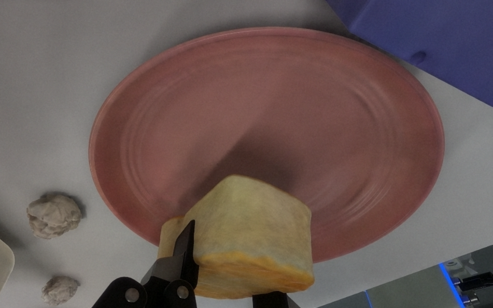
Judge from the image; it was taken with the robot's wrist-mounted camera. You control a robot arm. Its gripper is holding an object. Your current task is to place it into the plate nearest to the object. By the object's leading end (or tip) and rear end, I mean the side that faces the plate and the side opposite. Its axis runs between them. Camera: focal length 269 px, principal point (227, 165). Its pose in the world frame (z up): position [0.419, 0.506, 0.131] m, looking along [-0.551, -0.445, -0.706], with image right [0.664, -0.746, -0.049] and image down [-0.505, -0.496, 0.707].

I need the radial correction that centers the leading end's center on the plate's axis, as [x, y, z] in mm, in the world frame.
[18.7, -6.8, 0.0]
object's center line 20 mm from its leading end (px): (221, 254)
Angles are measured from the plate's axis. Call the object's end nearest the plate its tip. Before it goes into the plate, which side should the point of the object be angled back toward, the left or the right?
It should be angled back toward the left.
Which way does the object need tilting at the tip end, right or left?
Left
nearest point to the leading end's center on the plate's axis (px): (256, 214)
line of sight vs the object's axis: 66°
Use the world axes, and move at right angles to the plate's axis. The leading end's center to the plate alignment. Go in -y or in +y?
-y
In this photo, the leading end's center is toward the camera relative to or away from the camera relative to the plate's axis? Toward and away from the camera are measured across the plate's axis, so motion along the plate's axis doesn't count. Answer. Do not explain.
away
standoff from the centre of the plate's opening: 0.0112 m
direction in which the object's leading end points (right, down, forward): [0.17, -0.80, 0.58]
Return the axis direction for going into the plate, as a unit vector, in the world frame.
[0.00, 0.00, -1.00]
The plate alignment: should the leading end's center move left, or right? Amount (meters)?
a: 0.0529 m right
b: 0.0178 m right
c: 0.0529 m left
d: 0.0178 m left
b
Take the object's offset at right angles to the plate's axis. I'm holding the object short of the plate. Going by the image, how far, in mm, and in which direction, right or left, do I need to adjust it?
17.8 mm, right
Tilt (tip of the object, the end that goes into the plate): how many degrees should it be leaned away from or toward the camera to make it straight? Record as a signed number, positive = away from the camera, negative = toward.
9°
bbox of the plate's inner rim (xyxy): [93, 36, 438, 268]
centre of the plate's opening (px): (256, 199)
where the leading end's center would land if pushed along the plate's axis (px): (227, 207)
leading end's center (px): (226, 222)
